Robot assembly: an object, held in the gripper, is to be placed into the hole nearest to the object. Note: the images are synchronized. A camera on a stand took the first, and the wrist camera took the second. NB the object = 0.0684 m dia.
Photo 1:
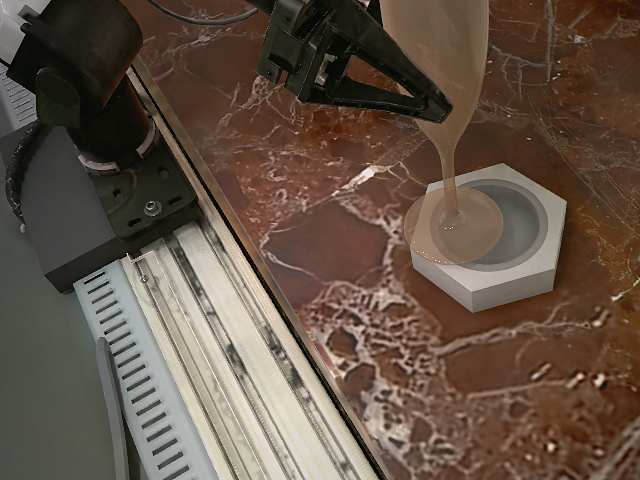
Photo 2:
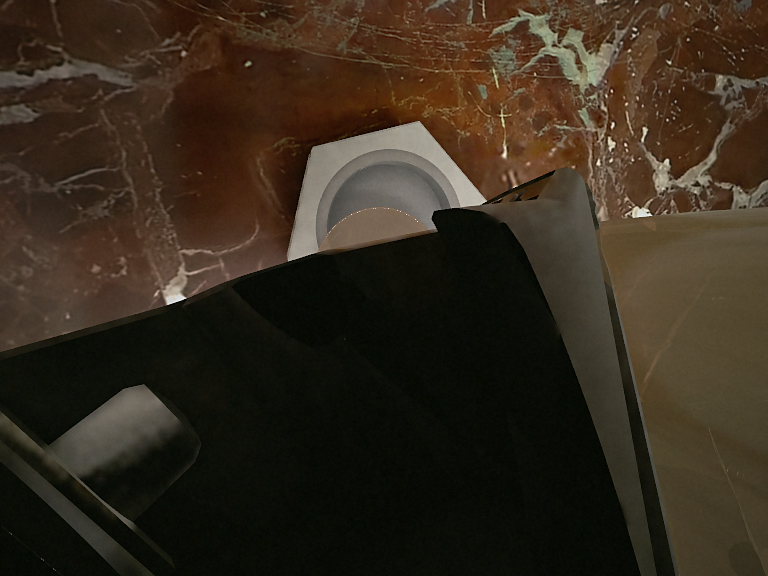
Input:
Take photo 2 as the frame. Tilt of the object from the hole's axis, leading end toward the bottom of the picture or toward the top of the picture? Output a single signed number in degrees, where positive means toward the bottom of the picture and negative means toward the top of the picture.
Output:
0.3
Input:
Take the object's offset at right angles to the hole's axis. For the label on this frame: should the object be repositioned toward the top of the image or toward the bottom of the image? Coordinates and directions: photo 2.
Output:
Top
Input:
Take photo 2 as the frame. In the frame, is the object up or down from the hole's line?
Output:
It's down from the line in the frame.
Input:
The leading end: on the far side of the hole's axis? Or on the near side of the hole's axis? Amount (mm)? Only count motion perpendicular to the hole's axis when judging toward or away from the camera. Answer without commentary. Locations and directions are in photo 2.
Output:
Near side, 1.3 mm
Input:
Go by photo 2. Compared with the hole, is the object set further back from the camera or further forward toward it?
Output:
Further forward
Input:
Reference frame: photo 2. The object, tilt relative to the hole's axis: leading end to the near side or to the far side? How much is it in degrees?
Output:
Far side, 1.4°
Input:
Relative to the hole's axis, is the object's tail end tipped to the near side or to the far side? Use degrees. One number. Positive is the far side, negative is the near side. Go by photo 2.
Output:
-1.4
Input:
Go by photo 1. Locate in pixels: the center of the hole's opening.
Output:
(488, 223)
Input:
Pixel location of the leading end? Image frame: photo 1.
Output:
(453, 225)
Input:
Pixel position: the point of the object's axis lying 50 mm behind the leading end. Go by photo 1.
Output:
(448, 178)
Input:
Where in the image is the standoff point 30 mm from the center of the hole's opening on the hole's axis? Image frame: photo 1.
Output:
(487, 196)
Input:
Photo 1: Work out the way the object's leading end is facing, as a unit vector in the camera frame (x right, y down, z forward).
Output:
[0.19, 0.60, 0.78]
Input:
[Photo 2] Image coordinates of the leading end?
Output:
(380, 273)
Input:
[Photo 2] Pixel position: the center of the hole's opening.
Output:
(392, 228)
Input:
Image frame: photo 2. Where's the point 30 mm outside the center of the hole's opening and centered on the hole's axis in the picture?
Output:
(410, 230)
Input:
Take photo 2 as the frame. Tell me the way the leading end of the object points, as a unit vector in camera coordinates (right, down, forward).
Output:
[-0.23, -0.16, 0.96]
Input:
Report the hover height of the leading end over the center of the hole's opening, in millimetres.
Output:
5.5 mm
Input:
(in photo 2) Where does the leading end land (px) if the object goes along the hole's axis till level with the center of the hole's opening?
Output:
(377, 272)
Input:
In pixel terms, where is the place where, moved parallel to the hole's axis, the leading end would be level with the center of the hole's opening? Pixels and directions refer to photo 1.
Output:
(453, 230)
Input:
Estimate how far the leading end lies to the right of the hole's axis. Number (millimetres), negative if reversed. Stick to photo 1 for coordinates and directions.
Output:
-24.1
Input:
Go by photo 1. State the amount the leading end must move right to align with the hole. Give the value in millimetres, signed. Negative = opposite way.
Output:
24.1
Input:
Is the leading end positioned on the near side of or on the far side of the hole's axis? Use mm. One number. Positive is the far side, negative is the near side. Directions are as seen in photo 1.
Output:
-4.4
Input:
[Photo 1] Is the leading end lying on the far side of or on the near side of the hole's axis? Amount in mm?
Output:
Near side, 4.4 mm
